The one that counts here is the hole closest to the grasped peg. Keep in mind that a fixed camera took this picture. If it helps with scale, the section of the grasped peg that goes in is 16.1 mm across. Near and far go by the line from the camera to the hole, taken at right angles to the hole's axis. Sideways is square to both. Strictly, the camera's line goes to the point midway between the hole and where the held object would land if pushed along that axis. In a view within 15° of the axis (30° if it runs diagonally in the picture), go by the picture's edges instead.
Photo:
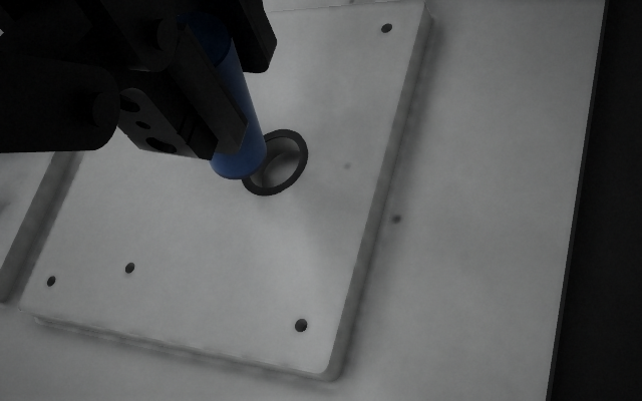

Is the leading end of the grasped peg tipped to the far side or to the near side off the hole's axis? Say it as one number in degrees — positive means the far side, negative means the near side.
17
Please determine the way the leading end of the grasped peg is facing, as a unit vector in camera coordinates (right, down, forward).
[0.07, 0.40, 0.92]
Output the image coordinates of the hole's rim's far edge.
[258, 146]
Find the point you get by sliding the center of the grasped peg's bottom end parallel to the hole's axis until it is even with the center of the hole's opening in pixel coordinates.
[259, 175]
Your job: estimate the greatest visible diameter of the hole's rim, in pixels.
59
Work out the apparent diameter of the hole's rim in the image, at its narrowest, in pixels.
44
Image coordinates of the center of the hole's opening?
[273, 161]
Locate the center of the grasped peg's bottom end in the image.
[237, 153]
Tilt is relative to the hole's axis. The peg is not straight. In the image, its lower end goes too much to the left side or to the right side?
left
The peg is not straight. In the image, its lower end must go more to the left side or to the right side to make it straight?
right
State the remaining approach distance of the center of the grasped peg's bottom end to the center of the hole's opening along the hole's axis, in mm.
12.3 mm
